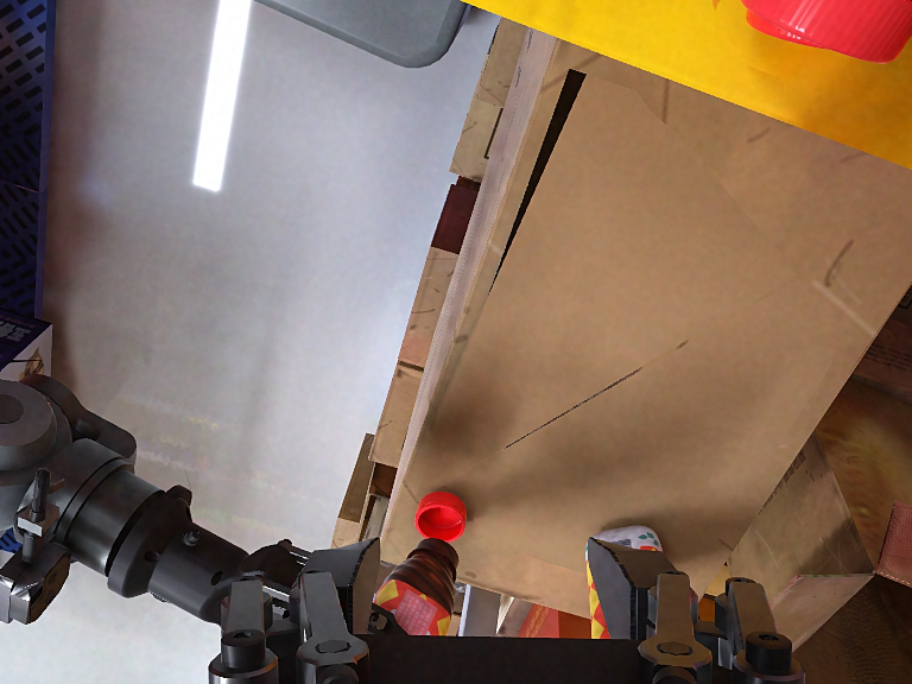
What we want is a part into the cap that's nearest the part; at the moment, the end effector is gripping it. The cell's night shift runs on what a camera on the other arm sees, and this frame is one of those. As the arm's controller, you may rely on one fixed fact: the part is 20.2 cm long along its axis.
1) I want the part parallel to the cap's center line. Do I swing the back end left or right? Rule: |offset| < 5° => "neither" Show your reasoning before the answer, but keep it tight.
Leading end at [437, 555]
50 mm back along its center line: [414, 603]
If it were straight, that would be at [428, 608]
The difference has a component of 14.9 px left
At about 1.44 px/mm, that's 14.9 / 1.44 = 10.3 mm
Its back end leans asin(10.3 / 50) = 12° that way, so its leading end points right
Final answer: right
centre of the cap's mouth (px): [439, 524]
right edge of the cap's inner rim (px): [461, 528]
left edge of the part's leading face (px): [416, 548]
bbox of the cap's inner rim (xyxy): [418, 507, 461, 540]
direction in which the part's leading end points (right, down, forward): [0.31, -0.44, 0.84]
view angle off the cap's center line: 44°
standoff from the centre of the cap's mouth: 31.8 mm
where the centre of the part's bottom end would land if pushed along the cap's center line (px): [442, 526]
